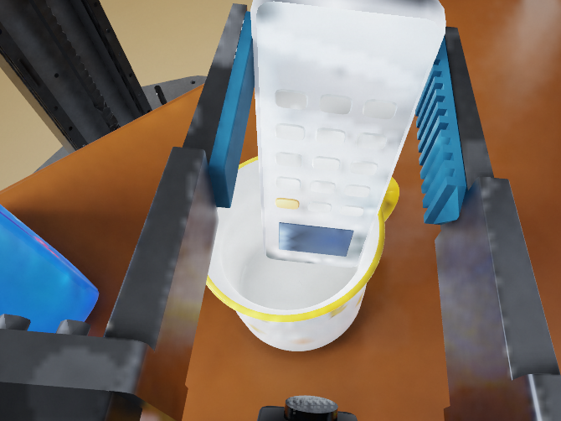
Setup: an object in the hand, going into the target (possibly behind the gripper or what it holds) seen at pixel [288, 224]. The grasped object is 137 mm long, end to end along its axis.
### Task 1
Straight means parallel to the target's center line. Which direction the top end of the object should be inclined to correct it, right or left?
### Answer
It should be inclined to the left.

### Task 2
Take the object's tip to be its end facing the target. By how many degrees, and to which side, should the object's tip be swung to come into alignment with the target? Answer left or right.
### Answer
6 degrees, right

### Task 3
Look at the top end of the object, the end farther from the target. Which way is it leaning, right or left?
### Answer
Right

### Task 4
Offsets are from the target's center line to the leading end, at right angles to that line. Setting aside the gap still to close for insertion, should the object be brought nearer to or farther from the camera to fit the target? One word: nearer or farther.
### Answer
farther

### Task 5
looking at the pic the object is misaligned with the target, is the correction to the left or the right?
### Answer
to the left

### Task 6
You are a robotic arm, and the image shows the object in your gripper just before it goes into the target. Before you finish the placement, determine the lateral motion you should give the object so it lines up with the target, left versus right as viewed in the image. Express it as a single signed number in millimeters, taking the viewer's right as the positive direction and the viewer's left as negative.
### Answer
-9 mm

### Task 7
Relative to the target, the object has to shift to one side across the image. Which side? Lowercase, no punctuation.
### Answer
left
